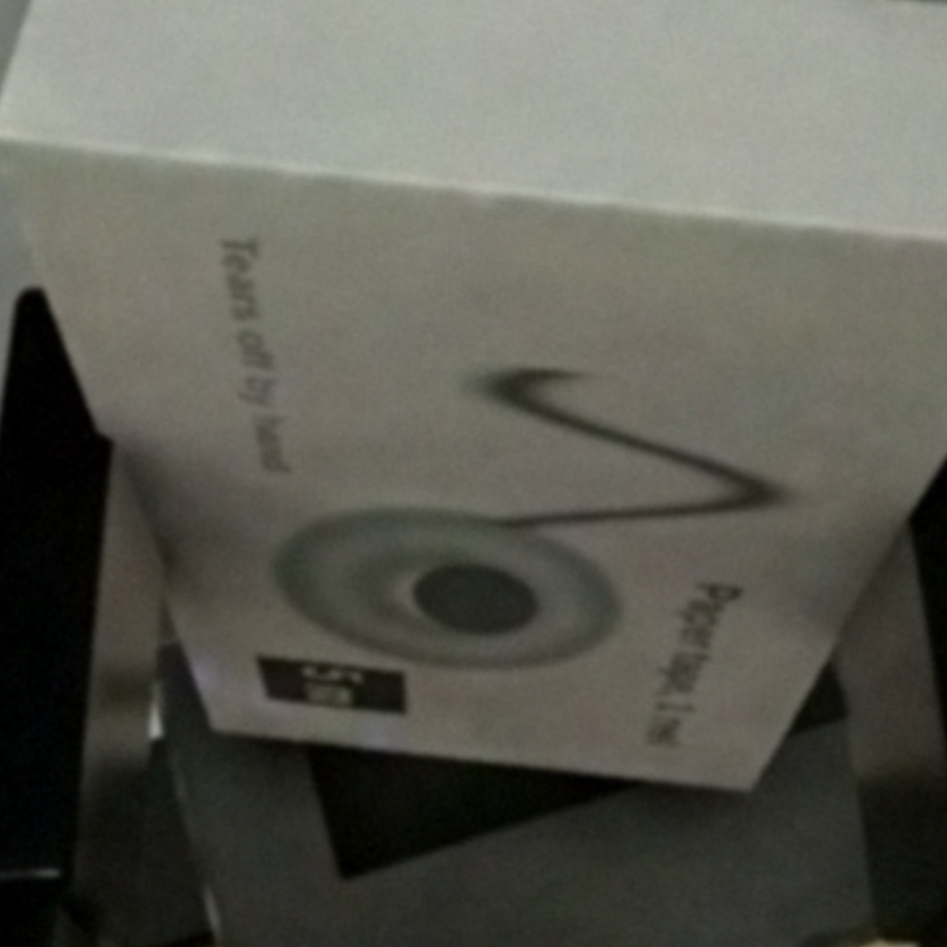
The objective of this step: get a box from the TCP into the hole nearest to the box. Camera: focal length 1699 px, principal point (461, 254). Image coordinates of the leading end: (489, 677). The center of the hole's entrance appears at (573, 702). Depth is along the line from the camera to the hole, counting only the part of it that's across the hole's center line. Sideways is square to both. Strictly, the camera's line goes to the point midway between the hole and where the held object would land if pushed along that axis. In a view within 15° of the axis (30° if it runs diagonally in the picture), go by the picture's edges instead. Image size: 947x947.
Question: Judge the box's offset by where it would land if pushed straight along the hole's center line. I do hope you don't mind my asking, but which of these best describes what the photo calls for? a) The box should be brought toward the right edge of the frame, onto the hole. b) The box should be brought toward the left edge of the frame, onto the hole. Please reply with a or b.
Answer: a
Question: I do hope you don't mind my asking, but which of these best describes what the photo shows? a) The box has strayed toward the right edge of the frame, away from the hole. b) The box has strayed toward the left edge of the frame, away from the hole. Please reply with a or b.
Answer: b
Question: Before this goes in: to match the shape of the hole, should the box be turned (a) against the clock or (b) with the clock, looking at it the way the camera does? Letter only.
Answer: a
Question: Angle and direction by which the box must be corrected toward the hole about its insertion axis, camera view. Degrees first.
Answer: 24.4° counterclockwise
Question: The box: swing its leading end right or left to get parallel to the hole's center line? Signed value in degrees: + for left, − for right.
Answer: 3.5
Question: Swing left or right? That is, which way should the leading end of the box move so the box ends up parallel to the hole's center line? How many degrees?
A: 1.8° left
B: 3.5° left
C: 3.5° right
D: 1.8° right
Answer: B
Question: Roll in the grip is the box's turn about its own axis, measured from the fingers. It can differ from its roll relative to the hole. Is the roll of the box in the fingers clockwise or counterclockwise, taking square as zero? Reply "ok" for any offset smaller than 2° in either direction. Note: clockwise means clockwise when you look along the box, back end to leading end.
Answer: clockwise
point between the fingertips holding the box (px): (493, 313)
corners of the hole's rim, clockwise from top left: (286, 688), (777, 543), (854, 715), (341, 882)
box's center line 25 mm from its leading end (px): (499, 580)
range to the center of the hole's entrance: 16.9 cm
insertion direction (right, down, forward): [-0.08, 0.52, 0.85]
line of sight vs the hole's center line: 18.6°
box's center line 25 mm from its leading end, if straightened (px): (519, 581)
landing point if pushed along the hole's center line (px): (483, 696)
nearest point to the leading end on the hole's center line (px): (582, 682)
